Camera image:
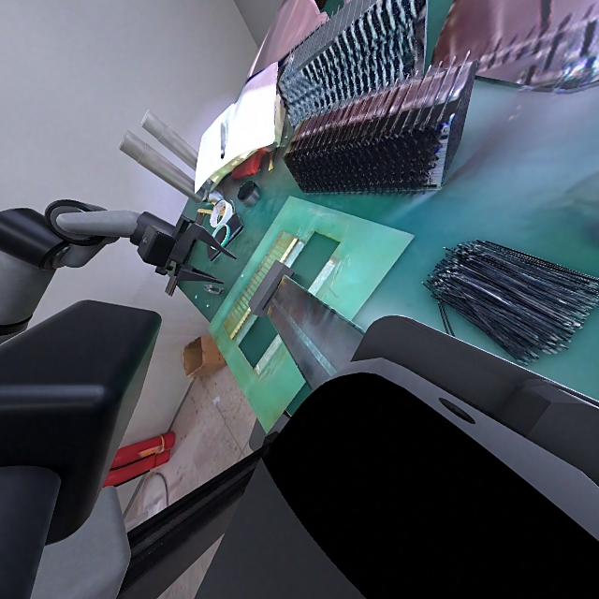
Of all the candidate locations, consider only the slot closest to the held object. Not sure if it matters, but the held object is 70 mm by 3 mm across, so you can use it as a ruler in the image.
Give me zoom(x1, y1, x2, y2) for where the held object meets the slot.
zoom(240, 240, 410, 410)
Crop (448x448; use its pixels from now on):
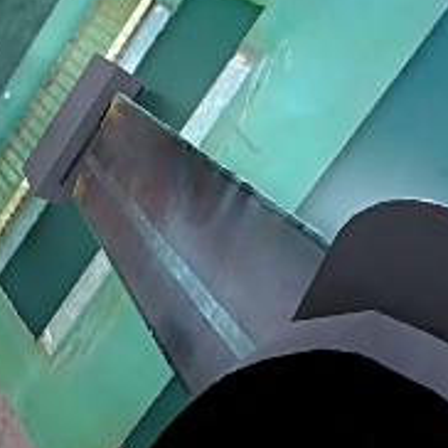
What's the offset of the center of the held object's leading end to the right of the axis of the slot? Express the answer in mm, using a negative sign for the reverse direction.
-0.5
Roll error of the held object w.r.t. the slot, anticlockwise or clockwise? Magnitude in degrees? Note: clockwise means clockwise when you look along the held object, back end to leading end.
10° anticlockwise
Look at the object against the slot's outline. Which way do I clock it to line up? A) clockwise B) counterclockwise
A
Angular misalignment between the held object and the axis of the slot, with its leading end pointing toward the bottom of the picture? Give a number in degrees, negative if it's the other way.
1
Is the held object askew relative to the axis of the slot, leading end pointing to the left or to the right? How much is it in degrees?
1° right
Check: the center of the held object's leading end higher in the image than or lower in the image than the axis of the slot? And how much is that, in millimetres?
1.7 mm higher
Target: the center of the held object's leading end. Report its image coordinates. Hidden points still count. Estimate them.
(95, 145)
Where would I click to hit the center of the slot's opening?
(89, 139)
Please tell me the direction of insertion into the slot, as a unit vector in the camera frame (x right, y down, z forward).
[-0.42, -0.37, 0.83]
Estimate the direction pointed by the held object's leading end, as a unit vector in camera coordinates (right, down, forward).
[-0.40, -0.35, 0.85]
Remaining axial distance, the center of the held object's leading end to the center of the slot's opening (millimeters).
Unclear from this far: probably 2 to 32 mm. A closer look would settle it.
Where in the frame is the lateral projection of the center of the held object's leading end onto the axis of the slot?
(96, 147)
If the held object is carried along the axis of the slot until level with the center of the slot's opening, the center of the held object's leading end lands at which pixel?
(88, 137)
